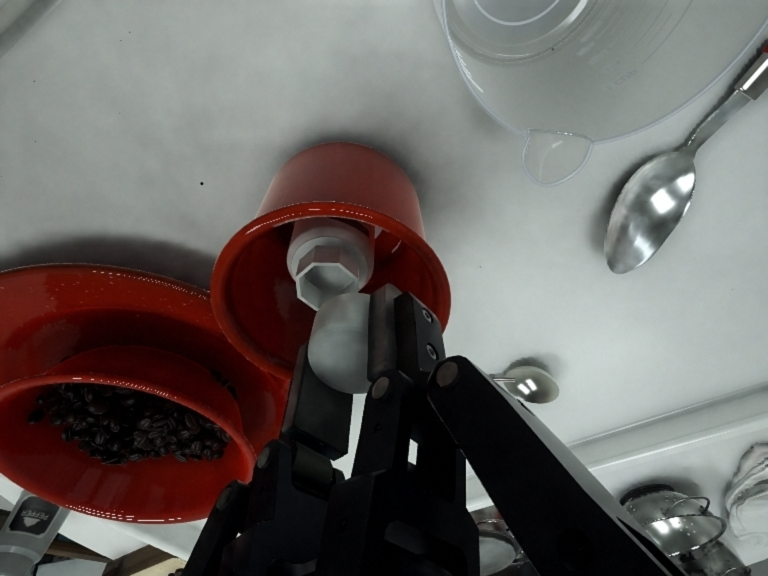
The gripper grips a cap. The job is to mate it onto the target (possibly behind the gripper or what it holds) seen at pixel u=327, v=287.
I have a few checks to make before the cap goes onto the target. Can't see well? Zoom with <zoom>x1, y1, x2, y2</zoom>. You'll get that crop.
<zoom>230, 190, 430, 390</zoom>
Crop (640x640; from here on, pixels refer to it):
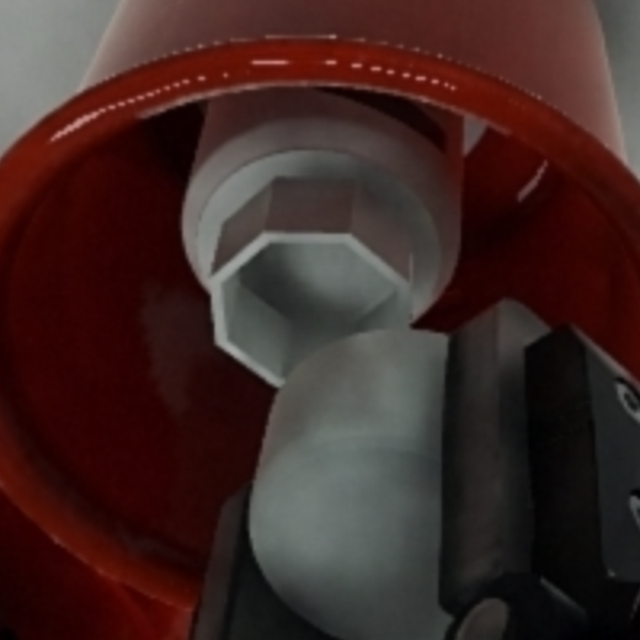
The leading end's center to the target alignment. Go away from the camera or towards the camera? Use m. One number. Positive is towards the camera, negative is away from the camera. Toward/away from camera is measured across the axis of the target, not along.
-0.0053
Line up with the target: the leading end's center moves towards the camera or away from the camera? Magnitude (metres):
0.0053 m away
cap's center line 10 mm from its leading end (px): [400, 515]
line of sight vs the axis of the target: 38°
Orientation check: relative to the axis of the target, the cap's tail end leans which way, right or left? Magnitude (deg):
7° left
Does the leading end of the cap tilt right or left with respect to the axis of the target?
right
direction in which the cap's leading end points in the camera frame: [0.10, -0.54, 0.83]
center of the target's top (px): [313, 313]
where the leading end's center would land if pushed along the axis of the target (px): [422, 289]
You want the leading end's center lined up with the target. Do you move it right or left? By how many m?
0.0132 m left
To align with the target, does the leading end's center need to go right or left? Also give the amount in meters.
0.0132 m left
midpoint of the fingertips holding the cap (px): [424, 449]
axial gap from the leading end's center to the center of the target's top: 0.0293 m
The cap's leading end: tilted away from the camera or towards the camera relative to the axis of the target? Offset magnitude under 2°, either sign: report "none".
away
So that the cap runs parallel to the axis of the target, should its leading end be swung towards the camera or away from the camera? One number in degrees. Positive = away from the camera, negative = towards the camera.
-4
